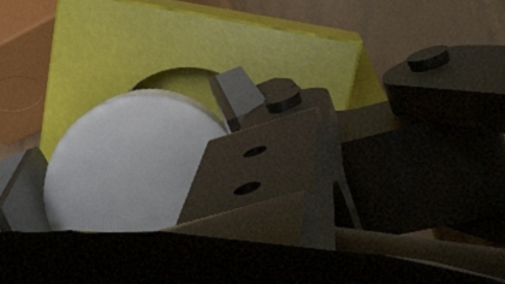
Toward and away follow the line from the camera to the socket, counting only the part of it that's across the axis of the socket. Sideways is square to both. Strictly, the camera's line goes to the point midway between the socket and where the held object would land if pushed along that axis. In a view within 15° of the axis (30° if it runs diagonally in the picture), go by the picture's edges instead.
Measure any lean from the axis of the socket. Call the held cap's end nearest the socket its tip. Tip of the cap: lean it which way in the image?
Right

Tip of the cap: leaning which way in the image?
Left

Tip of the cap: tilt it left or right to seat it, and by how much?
Right by 3°

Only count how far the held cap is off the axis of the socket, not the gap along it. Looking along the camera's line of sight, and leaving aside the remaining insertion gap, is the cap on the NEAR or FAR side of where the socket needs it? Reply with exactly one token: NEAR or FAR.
NEAR

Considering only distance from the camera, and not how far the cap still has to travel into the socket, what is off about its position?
It is too close to the camera

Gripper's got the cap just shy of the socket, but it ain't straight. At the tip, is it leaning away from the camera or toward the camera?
Away

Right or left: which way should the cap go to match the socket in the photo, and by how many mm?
Right, 4.1 mm

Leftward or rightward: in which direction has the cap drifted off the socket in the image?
Leftward
